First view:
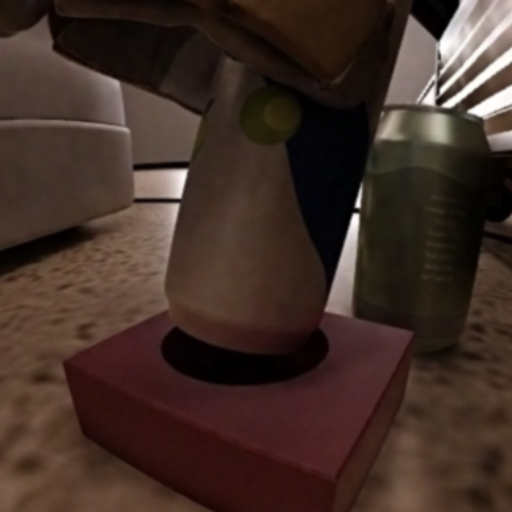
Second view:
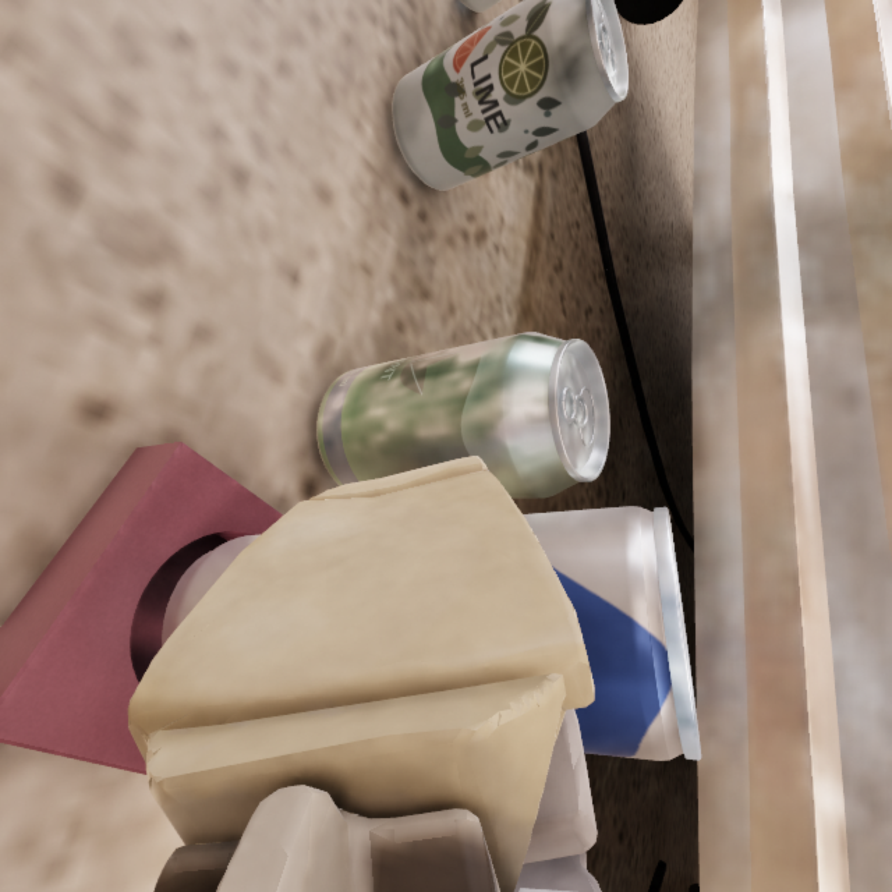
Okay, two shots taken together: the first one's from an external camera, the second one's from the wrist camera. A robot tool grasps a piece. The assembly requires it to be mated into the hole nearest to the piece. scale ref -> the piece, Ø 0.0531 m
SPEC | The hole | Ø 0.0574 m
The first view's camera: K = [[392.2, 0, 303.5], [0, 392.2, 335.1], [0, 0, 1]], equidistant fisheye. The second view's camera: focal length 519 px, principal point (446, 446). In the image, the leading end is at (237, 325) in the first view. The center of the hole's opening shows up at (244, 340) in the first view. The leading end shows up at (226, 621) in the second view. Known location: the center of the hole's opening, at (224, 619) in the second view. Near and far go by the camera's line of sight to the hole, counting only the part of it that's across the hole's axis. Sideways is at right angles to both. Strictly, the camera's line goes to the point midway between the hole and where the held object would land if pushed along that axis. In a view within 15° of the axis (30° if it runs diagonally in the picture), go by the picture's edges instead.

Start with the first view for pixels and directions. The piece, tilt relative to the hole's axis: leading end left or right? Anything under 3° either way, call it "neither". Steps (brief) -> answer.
Leading end at (237, 325)
50 mm back along its center line: (274, 177)
If it were straight, that would be at (238, 172)
The difference has a component of 36.8 px right
At about 3.27 px/mm, that's 36.8 / 3.27 = 11.3 mm
Its back end leans asin(11.3 / 50) = 13° that way, so its leading end points left
Answer: left
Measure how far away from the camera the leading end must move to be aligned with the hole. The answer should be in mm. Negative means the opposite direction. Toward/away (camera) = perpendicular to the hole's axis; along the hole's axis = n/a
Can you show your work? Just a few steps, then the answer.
The first view: leading end at (237, 325), hole at (244, 340)
The second view: leading end at (226, 621), hole at (224, 619)
Let g be the gap along the axis, d the offset away from the first view's camera, and s the offset to the right in the first view
s ≈ -2.3 mm
In the first view it looks 5.1 mm out along the axis: 0.9 g + 0.44 d = 5.1
In the second view it looks 0.4 mm across the axis (down is positive): -0.91 d - 0.41 s = 0.4
Solving: g = 5.4 mm, d = 0.6 mm
Answer: -0.6
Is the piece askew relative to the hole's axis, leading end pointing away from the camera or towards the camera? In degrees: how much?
4° towards
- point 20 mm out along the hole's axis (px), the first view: (244, 284)
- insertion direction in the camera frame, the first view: [-0.05, 0.90, 0.43]
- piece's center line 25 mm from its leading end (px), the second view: (289, 621)
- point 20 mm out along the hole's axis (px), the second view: (260, 628)
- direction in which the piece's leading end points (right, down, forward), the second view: [-0.91, 0.13, 0.38]
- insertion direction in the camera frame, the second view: [-0.81, 0.06, 0.59]
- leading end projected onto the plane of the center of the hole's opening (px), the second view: (217, 619)
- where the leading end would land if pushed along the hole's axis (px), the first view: (238, 339)
